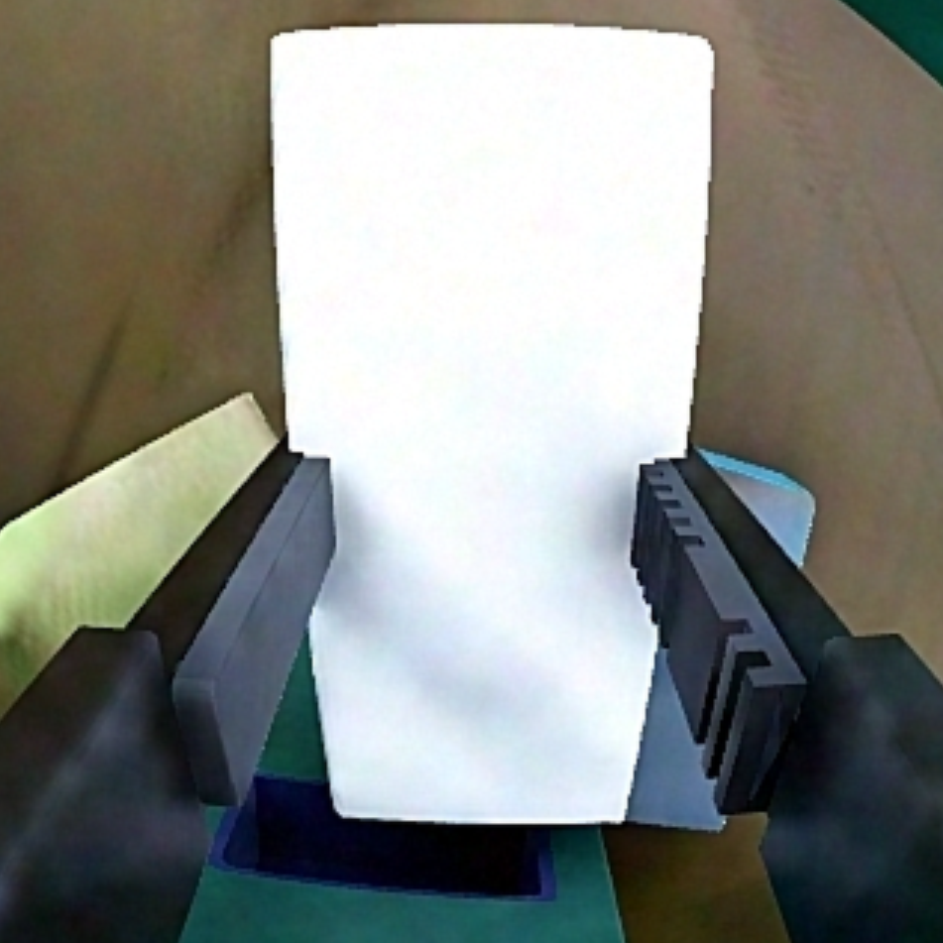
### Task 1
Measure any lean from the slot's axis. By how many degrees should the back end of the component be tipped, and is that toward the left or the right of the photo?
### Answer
5°, toward the right.
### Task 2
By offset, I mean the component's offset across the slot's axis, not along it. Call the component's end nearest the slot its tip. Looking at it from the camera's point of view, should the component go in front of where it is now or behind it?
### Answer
front
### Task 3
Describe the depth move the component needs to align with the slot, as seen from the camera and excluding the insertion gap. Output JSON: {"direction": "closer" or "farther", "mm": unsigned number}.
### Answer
{"direction": "closer", "mm": 5.3}
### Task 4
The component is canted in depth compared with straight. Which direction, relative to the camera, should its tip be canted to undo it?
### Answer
Toward the camera
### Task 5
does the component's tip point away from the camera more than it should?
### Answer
yes
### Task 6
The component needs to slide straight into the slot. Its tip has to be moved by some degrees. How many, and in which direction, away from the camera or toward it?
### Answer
7 degrees, toward the camera.
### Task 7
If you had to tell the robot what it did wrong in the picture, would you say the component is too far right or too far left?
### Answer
I'd say it's too far right.
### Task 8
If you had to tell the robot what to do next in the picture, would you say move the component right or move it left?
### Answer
I'd say move it left.
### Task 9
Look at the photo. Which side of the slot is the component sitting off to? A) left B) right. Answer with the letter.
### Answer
B
